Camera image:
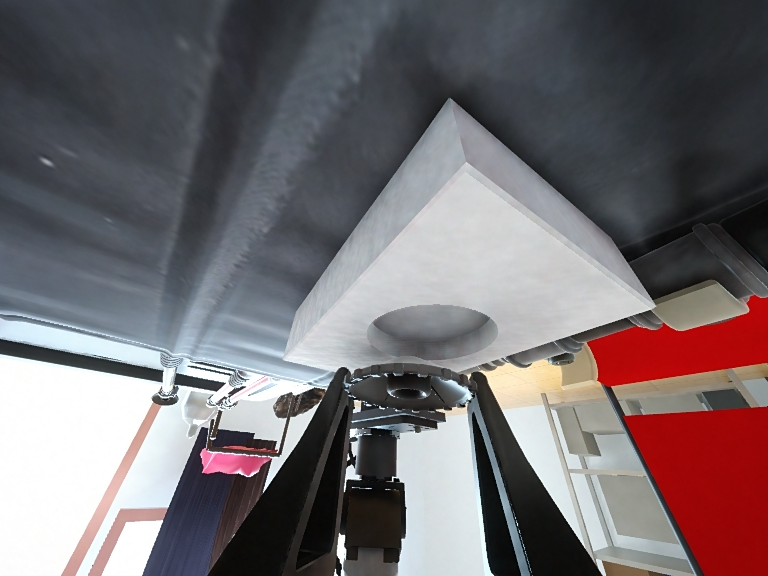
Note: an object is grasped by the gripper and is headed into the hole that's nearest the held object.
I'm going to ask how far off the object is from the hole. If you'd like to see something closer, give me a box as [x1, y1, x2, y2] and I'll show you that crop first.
[350, 190, 630, 470]
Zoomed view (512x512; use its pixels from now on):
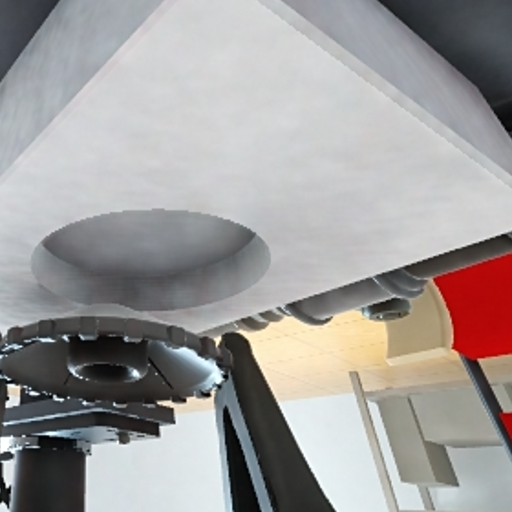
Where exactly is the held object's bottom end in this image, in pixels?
[108, 312]
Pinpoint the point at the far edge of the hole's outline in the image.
[143, 311]
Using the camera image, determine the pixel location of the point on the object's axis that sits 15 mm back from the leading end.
[107, 378]
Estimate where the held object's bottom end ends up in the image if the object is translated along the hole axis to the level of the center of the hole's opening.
[107, 307]
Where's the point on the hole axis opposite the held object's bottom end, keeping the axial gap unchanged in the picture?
[146, 276]
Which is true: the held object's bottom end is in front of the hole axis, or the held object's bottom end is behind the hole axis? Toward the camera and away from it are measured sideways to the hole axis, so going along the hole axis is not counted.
Behind
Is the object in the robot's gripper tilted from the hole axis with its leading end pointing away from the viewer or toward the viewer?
Away
